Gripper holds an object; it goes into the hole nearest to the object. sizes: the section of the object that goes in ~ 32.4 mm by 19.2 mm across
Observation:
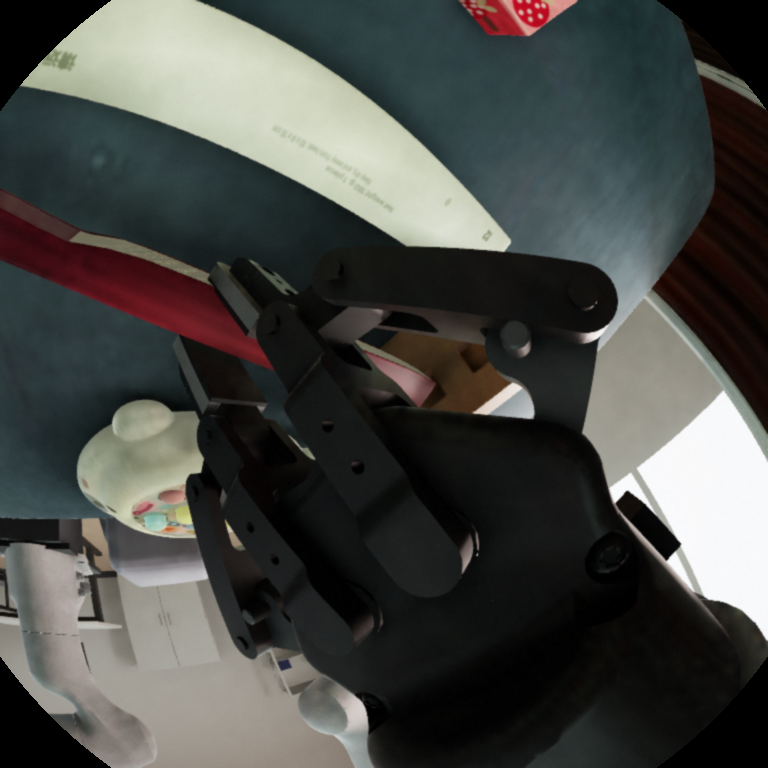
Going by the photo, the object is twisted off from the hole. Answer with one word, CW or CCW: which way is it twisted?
CCW

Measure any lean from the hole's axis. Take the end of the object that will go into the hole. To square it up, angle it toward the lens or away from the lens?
Toward the lens

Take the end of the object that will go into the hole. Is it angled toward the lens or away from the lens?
Away from the lens

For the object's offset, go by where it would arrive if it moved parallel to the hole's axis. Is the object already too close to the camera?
Yes
